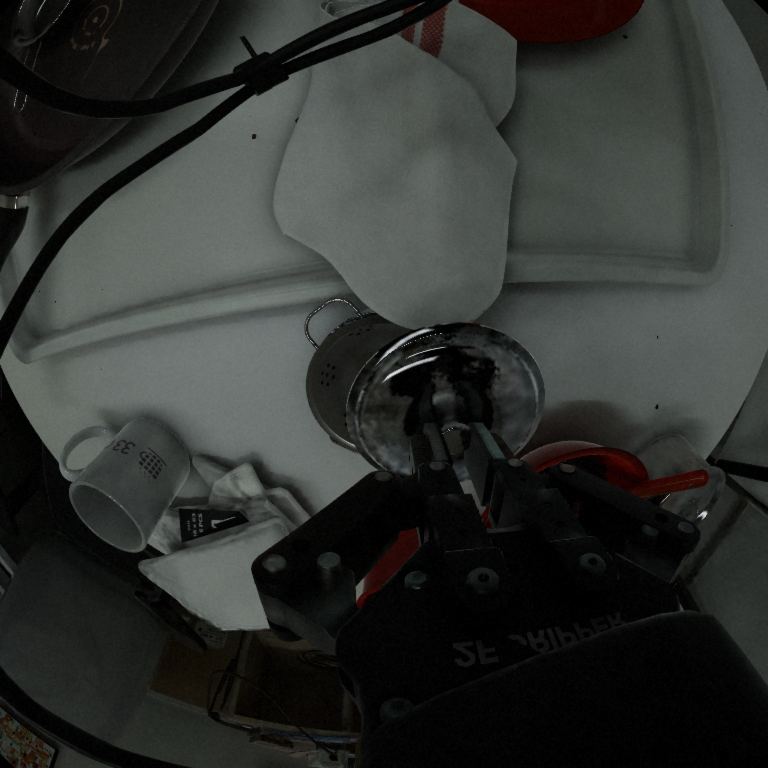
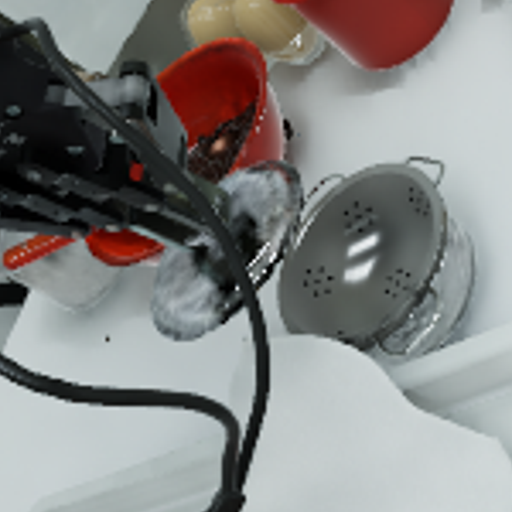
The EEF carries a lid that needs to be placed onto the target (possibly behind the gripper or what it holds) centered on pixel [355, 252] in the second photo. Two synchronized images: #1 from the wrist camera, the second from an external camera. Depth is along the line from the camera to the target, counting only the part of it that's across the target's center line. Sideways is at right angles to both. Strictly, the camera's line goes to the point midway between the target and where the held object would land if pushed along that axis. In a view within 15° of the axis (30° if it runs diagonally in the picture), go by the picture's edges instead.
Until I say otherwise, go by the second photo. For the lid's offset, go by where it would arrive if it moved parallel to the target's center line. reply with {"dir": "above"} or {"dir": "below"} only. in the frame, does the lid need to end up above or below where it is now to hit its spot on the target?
{"dir": "above"}
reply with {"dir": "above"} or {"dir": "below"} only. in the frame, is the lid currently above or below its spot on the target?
{"dir": "below"}
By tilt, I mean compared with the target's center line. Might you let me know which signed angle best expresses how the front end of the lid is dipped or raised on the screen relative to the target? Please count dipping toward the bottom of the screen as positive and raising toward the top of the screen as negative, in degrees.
+3.2°
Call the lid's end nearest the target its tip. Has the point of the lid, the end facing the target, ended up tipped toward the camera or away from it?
Toward the camera
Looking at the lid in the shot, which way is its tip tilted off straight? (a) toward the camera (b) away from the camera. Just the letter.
a
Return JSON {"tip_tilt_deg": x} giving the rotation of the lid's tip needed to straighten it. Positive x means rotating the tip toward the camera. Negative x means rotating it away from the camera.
{"tip_tilt_deg": -5.8}
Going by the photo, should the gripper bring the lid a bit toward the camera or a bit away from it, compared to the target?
A bit toward the camera, 13.5 mm.
